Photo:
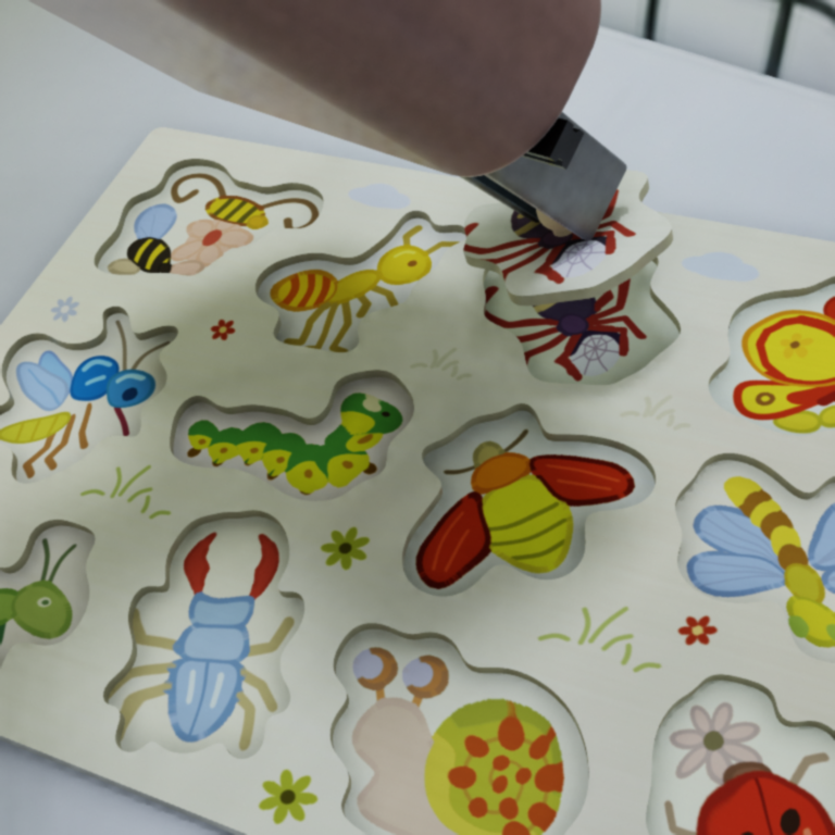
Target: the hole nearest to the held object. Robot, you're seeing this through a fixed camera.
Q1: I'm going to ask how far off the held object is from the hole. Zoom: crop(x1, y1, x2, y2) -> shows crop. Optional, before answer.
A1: crop(340, 110, 710, 480)
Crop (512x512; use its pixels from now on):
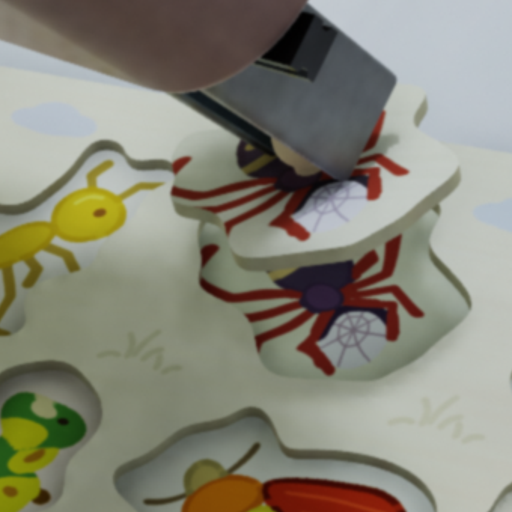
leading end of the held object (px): [307, 175]
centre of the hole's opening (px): [328, 268]
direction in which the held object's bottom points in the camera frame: [0.29, 0.72, 0.63]
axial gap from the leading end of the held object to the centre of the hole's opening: 29.6 mm
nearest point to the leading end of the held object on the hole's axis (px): [329, 170]
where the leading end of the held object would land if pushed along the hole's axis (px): [307, 272]
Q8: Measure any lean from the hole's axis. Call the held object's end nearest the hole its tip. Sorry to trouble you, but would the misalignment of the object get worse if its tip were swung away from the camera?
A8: No
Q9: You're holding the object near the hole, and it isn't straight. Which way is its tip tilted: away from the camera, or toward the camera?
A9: toward
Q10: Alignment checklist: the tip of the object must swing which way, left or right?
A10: left
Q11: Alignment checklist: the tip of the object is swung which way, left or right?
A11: right
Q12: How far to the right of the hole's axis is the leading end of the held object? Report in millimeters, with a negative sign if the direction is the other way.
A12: -4.6
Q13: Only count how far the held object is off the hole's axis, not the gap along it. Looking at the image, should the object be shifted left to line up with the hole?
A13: No
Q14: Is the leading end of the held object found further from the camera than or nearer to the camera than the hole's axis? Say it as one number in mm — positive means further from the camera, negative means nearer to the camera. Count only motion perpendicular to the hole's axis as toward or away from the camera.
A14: -1.2
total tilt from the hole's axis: 16°
